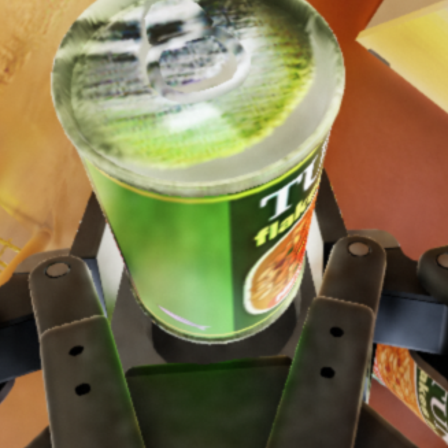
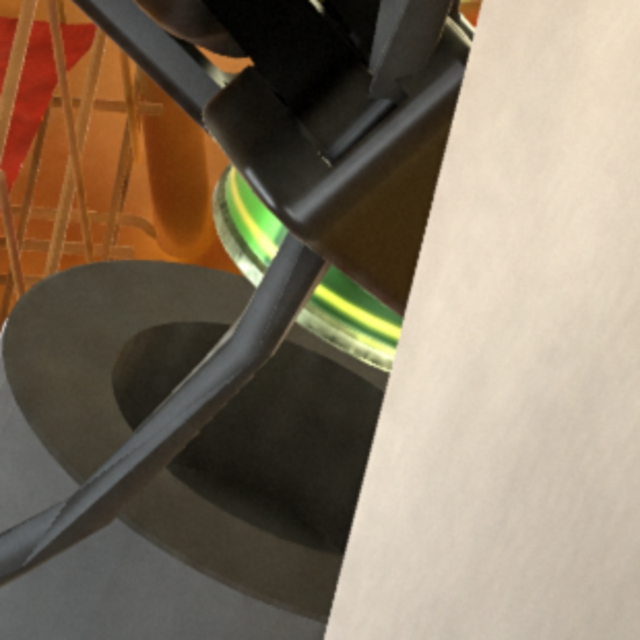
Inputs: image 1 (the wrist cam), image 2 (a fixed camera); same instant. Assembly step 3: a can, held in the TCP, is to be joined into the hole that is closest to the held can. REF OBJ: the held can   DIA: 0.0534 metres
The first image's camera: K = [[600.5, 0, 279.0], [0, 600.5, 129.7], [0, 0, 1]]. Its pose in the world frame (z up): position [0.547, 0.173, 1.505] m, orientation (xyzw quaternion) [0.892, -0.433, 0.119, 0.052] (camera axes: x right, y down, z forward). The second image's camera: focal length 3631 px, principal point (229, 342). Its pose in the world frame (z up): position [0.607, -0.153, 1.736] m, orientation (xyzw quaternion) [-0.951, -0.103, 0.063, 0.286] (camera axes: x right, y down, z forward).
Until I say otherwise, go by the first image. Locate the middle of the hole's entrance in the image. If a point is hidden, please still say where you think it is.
(221, 296)

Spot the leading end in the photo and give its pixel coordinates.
(216, 254)

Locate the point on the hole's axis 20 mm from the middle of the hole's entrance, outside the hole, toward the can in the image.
(218, 274)

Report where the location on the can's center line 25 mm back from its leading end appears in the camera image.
(213, 217)

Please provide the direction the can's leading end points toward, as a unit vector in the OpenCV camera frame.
[-0.05, 0.57, 0.82]

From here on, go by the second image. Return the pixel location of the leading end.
(387, 274)

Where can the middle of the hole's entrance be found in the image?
(289, 436)

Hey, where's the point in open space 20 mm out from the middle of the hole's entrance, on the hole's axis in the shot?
(345, 324)

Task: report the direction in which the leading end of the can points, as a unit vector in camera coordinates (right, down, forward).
[-0.39, 0.78, 0.48]

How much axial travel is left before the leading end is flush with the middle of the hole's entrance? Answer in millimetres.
29.0 mm

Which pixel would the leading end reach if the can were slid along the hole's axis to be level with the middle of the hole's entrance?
(304, 437)

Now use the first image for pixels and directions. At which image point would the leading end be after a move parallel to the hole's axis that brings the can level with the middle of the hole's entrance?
(221, 288)

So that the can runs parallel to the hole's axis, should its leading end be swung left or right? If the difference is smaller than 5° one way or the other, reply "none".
none

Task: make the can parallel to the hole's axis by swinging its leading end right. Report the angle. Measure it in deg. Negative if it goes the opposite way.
+1

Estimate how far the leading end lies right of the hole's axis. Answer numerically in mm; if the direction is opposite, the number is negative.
+0.4

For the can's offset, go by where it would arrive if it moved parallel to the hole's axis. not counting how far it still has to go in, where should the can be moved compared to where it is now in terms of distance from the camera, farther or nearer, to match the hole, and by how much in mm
nearer, 2.6 mm

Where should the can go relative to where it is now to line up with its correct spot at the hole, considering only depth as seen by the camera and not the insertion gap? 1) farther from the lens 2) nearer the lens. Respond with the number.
2

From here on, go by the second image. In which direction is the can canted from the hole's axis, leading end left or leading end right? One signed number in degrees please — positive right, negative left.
-1

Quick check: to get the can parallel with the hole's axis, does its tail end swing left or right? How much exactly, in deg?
1° left
